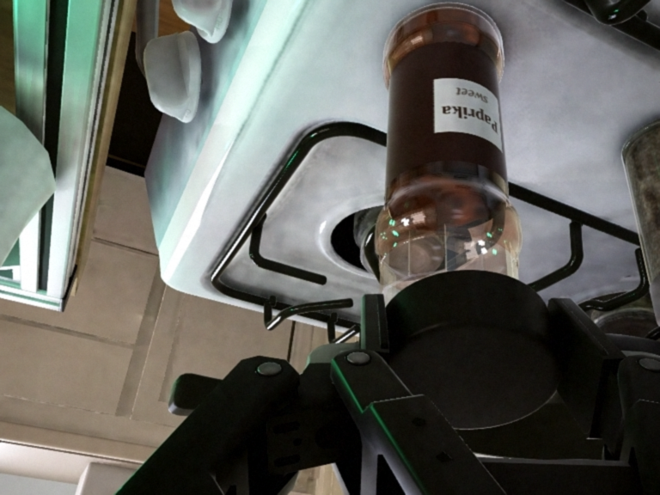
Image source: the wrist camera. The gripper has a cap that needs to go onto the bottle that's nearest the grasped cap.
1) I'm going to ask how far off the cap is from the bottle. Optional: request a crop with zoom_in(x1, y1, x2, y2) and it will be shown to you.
zoom_in(310, 130, 600, 420)
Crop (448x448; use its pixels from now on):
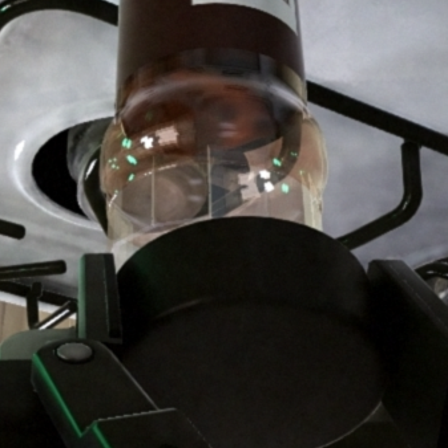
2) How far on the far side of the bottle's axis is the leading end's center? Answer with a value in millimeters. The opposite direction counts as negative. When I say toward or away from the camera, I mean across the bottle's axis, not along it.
-4.7
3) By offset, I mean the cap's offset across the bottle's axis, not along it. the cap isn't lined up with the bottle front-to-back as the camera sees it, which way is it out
forward, toward the camera
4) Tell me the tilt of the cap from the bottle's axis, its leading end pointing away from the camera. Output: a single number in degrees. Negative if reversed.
18.3
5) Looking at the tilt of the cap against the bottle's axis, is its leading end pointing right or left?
Left
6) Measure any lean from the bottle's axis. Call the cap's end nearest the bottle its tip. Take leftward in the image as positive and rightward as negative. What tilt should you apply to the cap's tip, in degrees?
-3.5°
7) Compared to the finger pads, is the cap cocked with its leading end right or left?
Right
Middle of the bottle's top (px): (212, 266)
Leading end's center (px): (235, 308)
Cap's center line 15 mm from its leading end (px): (243, 371)
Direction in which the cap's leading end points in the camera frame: [0.08, -0.66, 0.75]
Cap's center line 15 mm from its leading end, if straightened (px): (238, 384)
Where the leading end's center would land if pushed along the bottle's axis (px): (233, 255)
